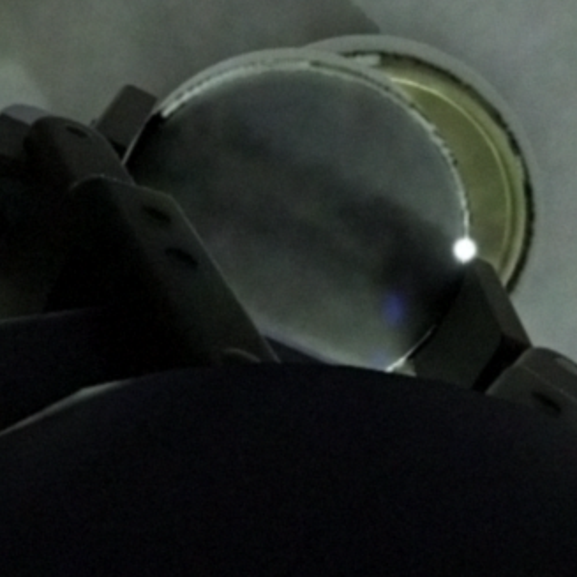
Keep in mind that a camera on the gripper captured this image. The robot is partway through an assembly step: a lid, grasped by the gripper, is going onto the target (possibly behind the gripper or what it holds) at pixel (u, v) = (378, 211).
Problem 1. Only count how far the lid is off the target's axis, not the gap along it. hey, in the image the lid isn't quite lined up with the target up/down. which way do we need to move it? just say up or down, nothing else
up
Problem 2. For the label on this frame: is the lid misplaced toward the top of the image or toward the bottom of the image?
Bottom
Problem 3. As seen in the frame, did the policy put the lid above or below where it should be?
Below
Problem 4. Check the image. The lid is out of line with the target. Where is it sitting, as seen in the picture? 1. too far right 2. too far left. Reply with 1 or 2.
2
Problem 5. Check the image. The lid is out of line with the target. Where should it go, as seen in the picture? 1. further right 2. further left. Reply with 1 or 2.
1
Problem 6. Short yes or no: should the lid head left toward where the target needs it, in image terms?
No
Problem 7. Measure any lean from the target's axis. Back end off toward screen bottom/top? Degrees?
Toward screen bottom, 17°
